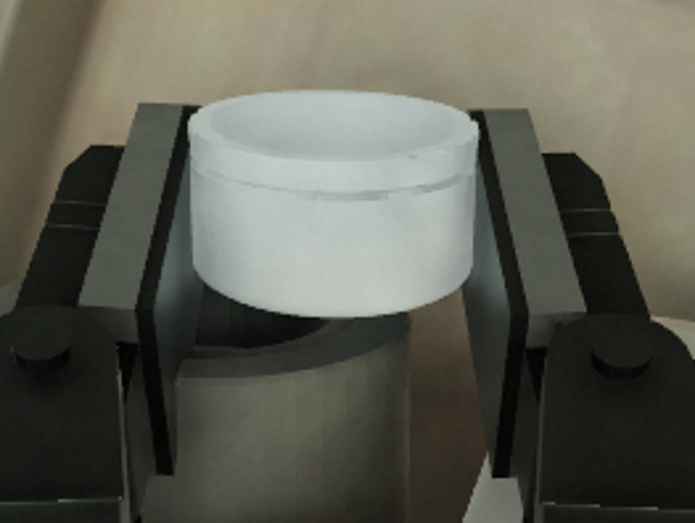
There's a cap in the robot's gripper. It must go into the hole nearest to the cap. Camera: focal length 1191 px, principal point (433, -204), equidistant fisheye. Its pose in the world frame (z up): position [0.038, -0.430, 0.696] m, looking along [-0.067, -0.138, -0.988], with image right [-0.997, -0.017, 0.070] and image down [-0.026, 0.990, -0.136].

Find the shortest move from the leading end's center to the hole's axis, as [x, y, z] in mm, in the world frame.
[15.7, 0.0, -7.1]
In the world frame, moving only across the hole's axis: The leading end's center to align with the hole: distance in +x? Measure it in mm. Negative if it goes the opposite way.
15.7
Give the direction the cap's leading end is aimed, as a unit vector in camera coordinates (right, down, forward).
[-0.03, 1.00, -0.03]
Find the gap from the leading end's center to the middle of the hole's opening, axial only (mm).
7.4 mm
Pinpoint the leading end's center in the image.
(332, 267)
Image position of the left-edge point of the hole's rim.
(62, 301)
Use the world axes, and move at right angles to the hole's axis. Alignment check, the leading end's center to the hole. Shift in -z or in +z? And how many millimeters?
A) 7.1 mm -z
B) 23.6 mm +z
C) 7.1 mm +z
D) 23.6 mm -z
A
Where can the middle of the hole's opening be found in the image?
(197, 307)
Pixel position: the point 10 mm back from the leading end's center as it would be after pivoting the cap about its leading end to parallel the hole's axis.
(333, 178)
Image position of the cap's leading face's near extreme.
(341, 322)
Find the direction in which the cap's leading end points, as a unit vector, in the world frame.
[0.00, 0.99, -0.11]
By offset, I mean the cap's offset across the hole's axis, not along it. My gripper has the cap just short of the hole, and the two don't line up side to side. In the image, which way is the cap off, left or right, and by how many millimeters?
Right, 15.2 mm
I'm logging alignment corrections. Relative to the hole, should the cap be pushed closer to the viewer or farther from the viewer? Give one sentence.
It should be pushed farther from the viewer.
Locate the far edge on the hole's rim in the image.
(203, 273)
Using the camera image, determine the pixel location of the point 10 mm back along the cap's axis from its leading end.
(333, 181)
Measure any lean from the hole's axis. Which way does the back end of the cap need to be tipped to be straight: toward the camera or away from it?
The back end needs to be tipped away from the camera.
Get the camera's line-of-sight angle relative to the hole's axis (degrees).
73°
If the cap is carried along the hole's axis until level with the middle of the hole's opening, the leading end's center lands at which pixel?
(332, 331)
